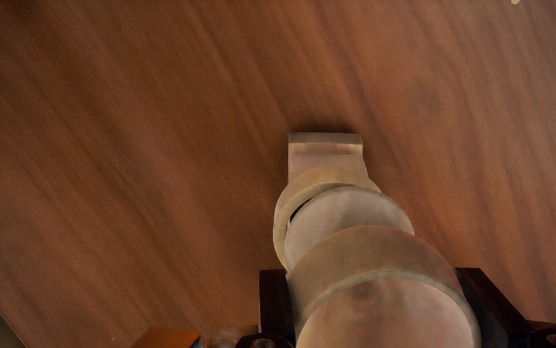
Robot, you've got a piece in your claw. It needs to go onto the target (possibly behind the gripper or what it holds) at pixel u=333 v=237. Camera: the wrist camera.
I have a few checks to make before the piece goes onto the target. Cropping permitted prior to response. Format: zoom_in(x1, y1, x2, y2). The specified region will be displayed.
zoom_in(200, 18, 530, 348)
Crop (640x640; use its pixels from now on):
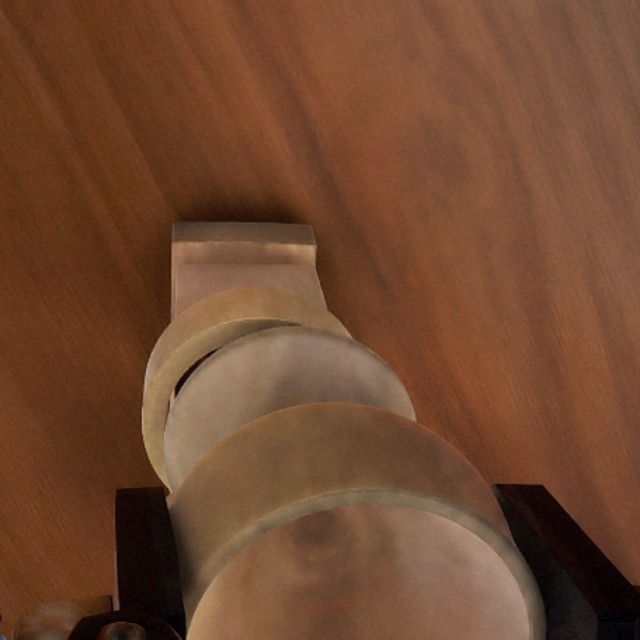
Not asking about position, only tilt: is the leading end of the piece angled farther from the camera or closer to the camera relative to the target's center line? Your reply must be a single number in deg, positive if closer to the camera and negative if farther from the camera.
0
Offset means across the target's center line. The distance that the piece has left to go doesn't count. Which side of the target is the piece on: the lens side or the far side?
the lens side
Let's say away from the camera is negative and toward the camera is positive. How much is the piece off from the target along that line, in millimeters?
+1 mm
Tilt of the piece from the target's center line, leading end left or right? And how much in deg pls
4 deg left
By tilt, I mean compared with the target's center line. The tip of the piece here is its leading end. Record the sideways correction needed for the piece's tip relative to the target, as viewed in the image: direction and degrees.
Right, 4°
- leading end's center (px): [288, 439]
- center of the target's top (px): [259, 426]
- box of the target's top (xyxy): [142, 317, 377, 527]
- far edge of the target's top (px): [274, 527]
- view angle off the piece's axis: 29 deg
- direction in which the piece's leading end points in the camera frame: [-0.04, -0.35, 0.93]
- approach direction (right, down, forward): [0.03, -0.37, 0.93]
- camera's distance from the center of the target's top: 20.7 cm
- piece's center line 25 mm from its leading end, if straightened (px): [301, 521]
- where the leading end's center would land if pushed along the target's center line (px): [284, 418]
